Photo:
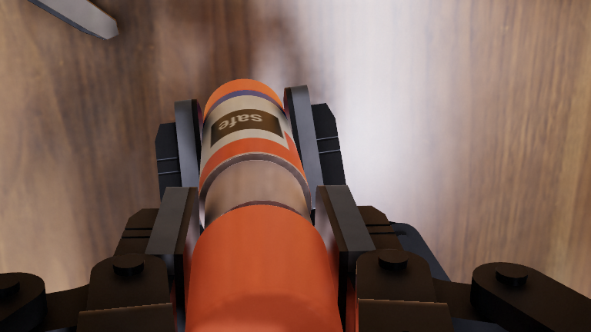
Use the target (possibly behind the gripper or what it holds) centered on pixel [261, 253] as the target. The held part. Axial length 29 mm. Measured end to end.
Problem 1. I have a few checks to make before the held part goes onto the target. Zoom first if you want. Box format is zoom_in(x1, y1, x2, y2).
zoom_in(140, 92, 380, 332)
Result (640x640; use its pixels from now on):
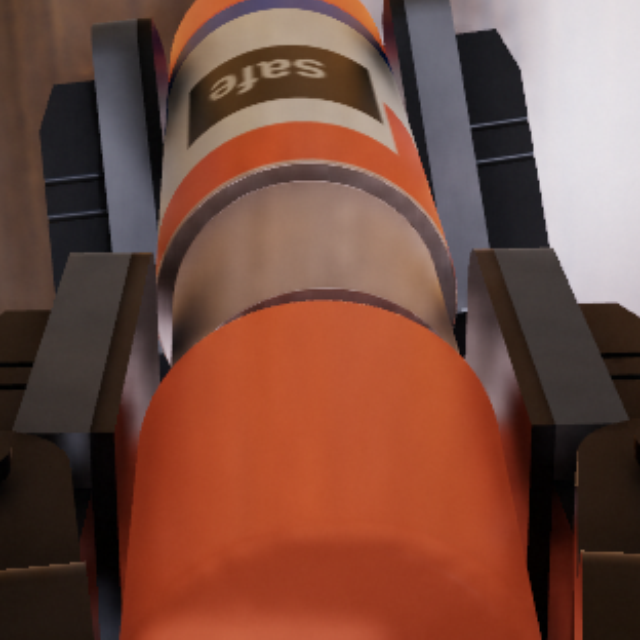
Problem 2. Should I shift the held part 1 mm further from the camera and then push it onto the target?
No. Tilt the held part's tail end 3.7° nearer to the camera, pivoting on its leading end. Then make that move, and slide it straight on.
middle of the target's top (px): (322, 429)
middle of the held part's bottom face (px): (320, 460)
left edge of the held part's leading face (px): (139, 480)
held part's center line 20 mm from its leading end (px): (329, 626)
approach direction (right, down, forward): [-0.10, -0.35, 0.93]
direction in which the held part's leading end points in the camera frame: [-0.07, -0.42, 0.91]
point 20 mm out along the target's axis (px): (339, 566)
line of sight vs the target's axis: 27.8°
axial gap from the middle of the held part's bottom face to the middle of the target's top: 6 mm
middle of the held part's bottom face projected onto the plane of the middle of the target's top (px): (315, 420)
